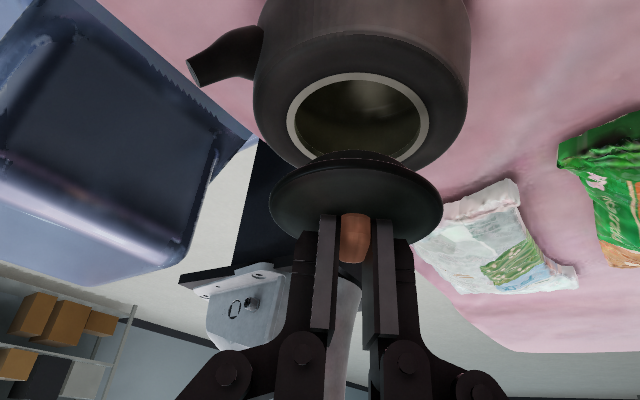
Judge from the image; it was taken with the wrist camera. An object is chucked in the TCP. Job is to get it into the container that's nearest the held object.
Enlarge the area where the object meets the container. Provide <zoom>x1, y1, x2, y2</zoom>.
<zoom>200, 0, 480, 280</zoom>
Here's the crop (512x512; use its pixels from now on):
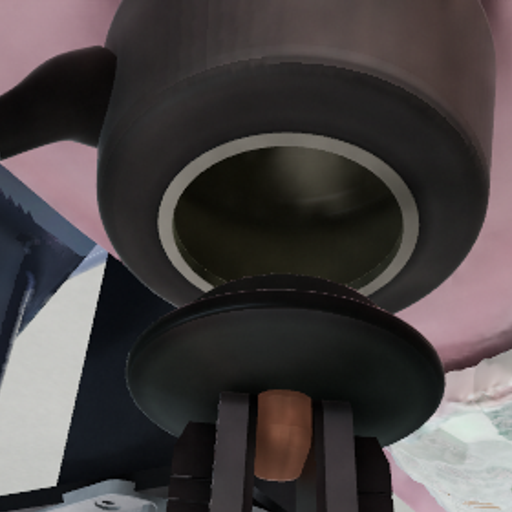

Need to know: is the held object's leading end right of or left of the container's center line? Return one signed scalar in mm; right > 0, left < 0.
0.6

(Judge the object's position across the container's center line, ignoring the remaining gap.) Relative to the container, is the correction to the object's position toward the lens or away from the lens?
Away from the lens

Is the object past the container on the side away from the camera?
No

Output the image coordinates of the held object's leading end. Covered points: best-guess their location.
(283, 339)

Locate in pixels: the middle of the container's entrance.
(285, 237)

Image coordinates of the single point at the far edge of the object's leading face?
(281, 392)

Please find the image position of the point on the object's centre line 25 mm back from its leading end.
(279, 453)

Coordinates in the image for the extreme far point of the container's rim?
(282, 306)

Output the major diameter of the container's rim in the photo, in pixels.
231 px

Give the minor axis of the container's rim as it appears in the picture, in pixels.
159 px

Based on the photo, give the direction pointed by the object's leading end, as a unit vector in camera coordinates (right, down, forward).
[0.08, -0.85, 0.53]

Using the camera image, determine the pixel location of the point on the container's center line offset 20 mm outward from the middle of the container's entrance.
(282, 308)

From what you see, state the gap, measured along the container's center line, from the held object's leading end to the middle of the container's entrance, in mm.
29.9 mm

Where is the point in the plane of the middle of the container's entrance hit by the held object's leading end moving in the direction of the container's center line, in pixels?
(288, 229)
